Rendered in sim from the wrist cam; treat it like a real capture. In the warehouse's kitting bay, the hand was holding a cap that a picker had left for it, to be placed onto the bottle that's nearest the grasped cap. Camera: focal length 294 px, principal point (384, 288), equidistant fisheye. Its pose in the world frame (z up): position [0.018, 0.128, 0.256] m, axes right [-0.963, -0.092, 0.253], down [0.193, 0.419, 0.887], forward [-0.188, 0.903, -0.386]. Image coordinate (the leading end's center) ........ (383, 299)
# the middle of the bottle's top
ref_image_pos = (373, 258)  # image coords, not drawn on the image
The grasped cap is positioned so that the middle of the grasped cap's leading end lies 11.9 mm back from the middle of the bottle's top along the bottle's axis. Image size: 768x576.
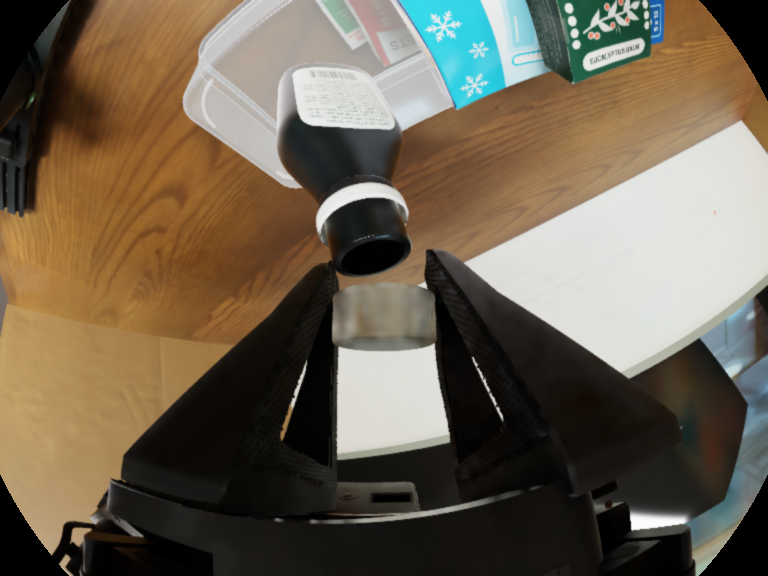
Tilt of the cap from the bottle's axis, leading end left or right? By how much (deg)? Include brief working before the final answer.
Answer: Leading end at (383, 299)
10 mm back along its center line: (384, 332)
If it were straight, that would be at (392, 330)
The difference has a component of 8.6 px left
At about 3.44 px/mm, that's 8.6 / 3.44 = 2.5 mm
Its rear end leans asin(2.5 / 10) = 14° that way, so its leading end points right
Final answer: 14° right

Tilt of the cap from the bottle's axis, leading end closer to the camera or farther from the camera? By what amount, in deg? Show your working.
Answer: If it were straight, the cap would be seen about 70° from end-on
It's seen about 73° from end-on
Its rear end leans 73 - 70 = 3° farther from the camera, so its leading end points closer to the camera
Final answer: 3° closer

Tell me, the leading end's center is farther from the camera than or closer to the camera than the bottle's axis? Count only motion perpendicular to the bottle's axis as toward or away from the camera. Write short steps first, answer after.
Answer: Leading end at (383, 299), bottle at (373, 258)
Gap along the axis ≈ 11.9 mm
Pushed straight on, it lands at (374, 265)
Its miss has a component of 7.2 px farther from the camera
Scale that way ≈ 1.52 px/mm
Offset = 7.2 / 1.52 = 4.7 mm
Final answer: farther

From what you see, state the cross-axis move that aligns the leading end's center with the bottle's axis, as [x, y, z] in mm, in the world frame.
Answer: [0.7, -4.7, 0.0]

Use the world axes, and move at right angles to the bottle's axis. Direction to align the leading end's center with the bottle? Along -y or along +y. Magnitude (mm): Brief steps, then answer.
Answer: Move right ≈ 0.2 mm, along [-0.98, -0.19, 0.00]
Move farther from the camera ≈ -4.7 mm, along [-0.19, 0.98, 0.00]
y: 0.2 × -0.19 + -4.7 × 0.98 = -4.6 mm
Final answer: 4.6 mm -y

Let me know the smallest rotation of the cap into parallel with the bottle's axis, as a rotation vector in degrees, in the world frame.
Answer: [5, -14, 0]

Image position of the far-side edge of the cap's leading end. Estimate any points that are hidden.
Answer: (388, 312)

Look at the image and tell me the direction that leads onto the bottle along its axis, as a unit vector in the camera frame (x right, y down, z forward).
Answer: [-0.25, -0.89, 0.39]

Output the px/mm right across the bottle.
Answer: 3.3

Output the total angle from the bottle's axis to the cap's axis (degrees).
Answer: 15
